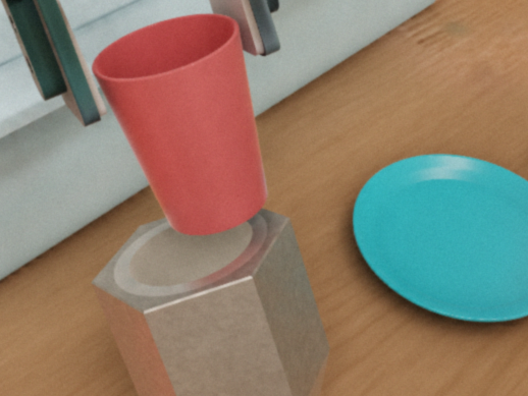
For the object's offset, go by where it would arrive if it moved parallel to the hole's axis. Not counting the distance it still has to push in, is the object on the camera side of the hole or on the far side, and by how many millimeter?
On the far side, 7.4 mm.
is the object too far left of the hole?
no
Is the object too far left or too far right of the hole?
right
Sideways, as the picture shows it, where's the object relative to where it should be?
Too far right
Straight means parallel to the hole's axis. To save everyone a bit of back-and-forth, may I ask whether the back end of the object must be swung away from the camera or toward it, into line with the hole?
Away
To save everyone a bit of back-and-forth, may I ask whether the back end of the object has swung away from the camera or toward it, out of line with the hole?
Toward
